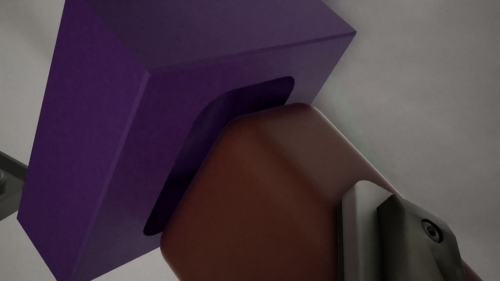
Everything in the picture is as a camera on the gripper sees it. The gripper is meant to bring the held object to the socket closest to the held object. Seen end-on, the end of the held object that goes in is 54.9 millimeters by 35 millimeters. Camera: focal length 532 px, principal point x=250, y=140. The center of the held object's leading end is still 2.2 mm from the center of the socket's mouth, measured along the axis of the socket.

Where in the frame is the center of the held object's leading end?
x=224, y=168
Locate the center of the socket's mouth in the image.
x=217, y=160
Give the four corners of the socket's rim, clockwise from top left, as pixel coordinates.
x=206, y=96, x=304, y=71, x=225, y=202, x=136, y=243
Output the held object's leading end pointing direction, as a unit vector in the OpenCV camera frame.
[-0.61, -0.70, 0.36]
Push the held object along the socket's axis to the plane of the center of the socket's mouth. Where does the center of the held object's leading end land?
x=219, y=162
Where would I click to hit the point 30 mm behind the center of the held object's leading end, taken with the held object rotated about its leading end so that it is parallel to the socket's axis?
x=297, y=251
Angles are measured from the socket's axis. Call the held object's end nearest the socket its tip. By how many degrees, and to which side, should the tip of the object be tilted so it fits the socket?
2° to the left
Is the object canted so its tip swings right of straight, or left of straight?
Right
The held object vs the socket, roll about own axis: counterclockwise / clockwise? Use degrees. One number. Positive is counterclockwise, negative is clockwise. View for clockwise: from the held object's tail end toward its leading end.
-3
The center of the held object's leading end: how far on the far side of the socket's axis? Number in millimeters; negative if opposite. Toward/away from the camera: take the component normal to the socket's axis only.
2.3
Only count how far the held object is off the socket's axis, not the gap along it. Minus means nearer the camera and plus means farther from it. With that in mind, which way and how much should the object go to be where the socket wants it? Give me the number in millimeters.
-2.3 mm
